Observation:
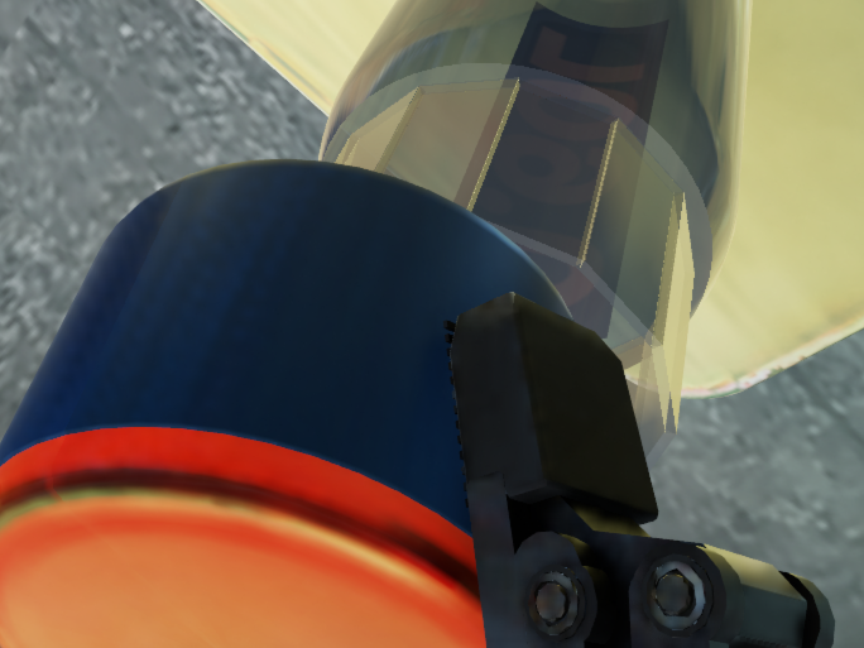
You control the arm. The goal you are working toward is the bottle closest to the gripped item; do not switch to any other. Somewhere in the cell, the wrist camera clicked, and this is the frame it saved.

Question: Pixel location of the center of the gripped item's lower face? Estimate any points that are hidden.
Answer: (333, 352)
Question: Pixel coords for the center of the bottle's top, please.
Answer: (453, 382)
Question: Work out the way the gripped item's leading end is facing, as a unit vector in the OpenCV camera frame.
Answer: [0.22, -0.62, 0.75]
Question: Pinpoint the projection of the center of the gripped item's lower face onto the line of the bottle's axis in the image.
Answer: (440, 422)
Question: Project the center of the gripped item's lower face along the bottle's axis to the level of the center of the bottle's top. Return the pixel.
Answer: (351, 314)
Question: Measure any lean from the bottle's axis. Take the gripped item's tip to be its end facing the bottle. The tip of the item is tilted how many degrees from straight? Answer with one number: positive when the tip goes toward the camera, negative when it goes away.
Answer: +3°
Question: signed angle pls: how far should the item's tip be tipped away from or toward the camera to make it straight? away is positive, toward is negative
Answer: +3°
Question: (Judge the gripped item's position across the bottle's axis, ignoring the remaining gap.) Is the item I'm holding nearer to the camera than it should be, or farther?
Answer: It's nearer than it should be.
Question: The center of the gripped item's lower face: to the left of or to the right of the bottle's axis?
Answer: Left
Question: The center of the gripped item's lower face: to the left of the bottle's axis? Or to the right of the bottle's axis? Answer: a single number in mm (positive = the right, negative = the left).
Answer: -15.8
